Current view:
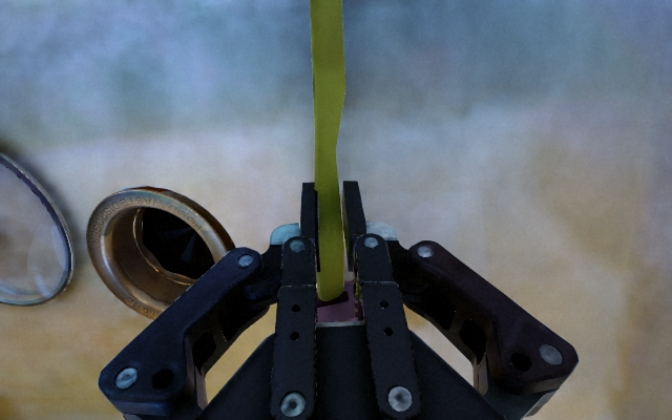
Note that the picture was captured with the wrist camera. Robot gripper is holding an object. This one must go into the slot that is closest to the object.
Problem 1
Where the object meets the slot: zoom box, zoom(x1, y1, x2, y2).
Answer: zoom(280, 180, 430, 330)
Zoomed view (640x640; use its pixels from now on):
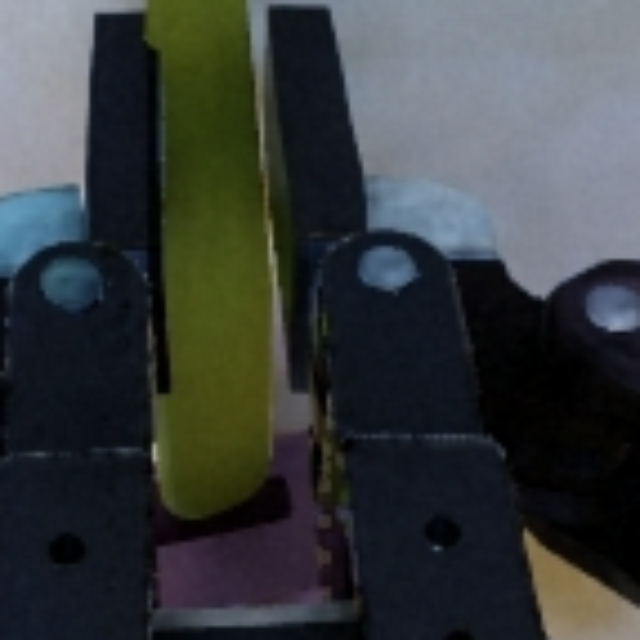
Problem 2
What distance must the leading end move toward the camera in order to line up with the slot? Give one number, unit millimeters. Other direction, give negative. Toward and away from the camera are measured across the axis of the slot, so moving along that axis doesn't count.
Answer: 0
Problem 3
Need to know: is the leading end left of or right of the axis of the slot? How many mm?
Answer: 0 mm
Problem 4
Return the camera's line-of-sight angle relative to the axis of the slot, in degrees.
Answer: 32.3°
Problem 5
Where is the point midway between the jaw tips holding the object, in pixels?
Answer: (210, 82)
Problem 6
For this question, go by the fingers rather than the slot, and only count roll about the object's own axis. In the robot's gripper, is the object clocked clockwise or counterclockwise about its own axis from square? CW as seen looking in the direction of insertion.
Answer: counterclockwise
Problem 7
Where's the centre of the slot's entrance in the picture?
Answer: (215, 511)
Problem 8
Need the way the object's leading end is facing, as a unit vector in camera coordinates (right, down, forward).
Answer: [0.02, 0.90, 0.43]
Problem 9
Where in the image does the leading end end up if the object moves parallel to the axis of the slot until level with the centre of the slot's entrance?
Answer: (217, 511)
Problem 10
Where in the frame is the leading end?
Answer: (216, 507)
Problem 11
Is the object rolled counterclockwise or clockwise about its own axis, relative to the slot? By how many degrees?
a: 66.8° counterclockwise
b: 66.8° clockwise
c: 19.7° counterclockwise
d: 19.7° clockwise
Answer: c
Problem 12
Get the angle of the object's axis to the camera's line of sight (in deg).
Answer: 51.0°
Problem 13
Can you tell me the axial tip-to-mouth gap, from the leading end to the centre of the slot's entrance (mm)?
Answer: 1 mm
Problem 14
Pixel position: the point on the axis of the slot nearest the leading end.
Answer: (214, 507)
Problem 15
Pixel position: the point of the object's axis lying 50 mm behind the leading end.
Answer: (205, 140)
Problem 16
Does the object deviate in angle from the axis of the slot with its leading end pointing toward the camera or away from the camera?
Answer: toward
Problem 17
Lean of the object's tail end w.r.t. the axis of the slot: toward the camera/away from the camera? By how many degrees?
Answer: away, 18.2°
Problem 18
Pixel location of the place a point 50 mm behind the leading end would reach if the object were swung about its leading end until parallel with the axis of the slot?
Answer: (162, 239)
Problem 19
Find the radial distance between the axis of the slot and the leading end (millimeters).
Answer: 0 mm
